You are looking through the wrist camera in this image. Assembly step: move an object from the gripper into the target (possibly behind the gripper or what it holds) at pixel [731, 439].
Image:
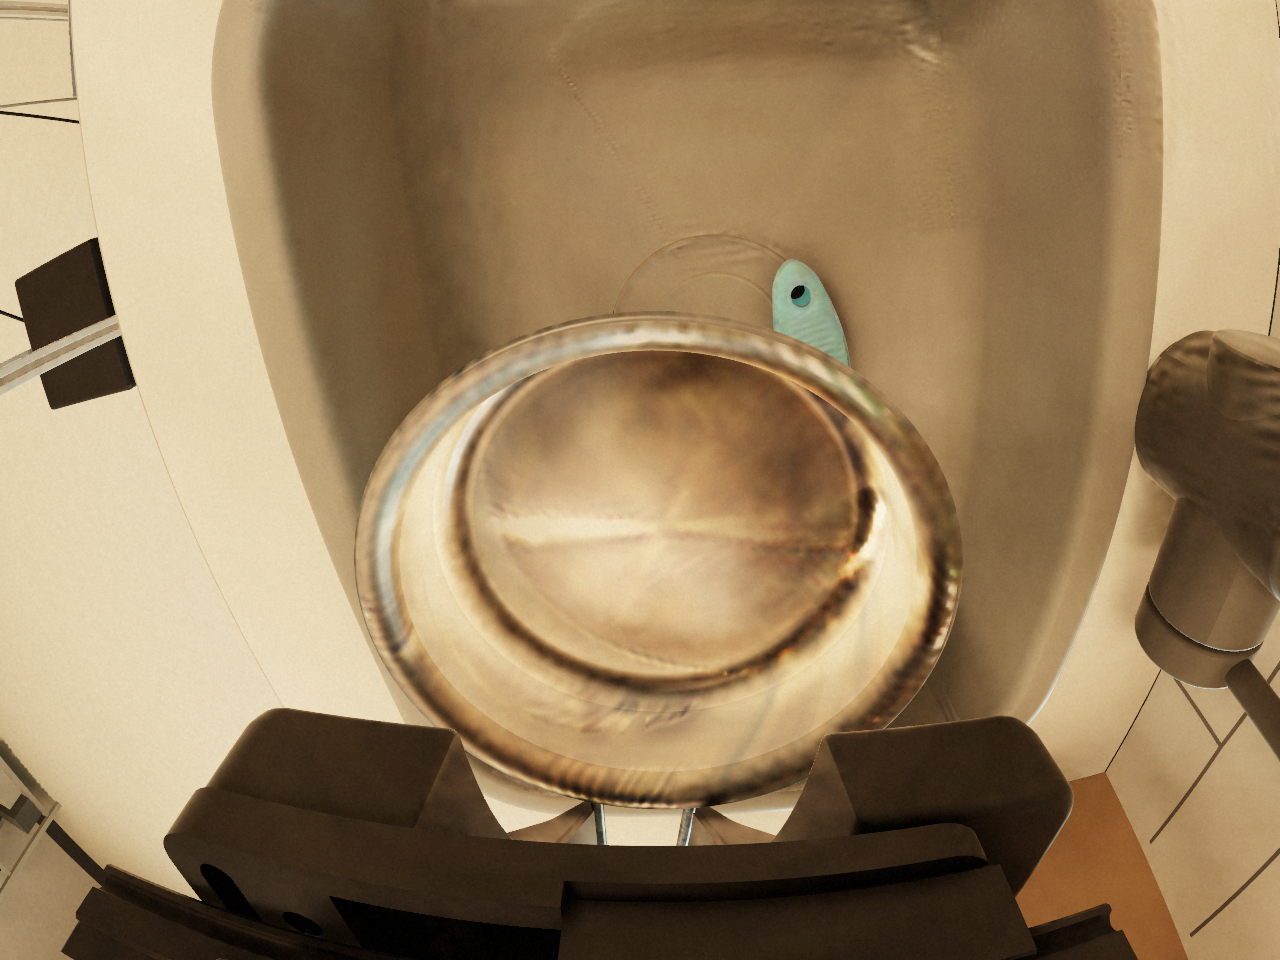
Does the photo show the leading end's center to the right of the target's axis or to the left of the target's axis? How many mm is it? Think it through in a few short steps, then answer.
Leading end at (659, 532), target at (731, 439)
Gap along the axis ≈ 0.6 mm
Pushed straight in, it lands at (659, 530)
Its miss has a component of 75.3 px left
Scale that way ≈ 5.32 px/mm
Offset = 75.3 / 5.32 = 14.2 mm
Answer: left, 14.2 mm
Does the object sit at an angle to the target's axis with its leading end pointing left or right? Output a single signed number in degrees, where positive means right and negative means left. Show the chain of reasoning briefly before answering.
Leading end at (659, 532)
30 mm back along its center line: (650, 633)
If it were straight, that would be at (653, 634)
The difference has a component of 2.2 px left
At about 6.42 px/mm, that's 2.2 / 6.42 = 0.3 mm
Its rear end leans asin(0.3 / 30) = 1° that way, so its leading end points right
Answer: 1
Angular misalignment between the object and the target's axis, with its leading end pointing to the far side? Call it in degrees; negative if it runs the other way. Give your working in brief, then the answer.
If it were straight, the object would be seen about 32° from end-on
It's seen about 32° from end-on
Its rear end leans 32 - 32 = 0°
Answer: 0
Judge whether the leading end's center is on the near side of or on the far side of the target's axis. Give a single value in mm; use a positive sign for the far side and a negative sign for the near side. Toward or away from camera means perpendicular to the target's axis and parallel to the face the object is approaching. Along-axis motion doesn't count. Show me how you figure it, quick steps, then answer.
Leading end at (659, 532), target at (731, 439)
Gap along the axis ≈ 0.6 mm
Pushed straight in, it lands at (659, 530)
Its miss has a component of 88.1 px to the far side
Scale that way ≈ 4.69 px/mm
Offset = 88.1 / 4.69 = 18.8 mm
Answer: 18.8
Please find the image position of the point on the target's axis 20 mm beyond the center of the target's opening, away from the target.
(740, 493)
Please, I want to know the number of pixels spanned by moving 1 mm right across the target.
5.5
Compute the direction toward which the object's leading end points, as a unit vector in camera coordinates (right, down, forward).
[0.07, -0.46, 0.89]
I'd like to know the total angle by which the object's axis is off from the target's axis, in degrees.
1 deg
